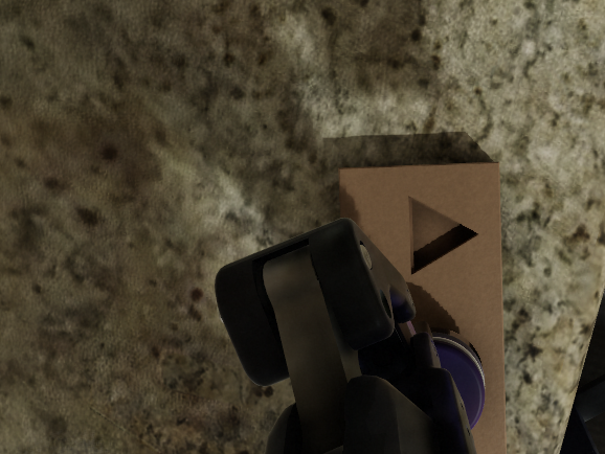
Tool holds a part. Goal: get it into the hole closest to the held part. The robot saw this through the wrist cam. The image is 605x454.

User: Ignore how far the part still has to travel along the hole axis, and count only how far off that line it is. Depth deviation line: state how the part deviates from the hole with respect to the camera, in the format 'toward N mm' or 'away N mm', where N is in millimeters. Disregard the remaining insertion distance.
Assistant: toward 2.9 mm
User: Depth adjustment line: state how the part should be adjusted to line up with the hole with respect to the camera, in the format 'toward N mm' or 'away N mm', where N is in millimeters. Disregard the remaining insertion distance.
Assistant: away 2.9 mm
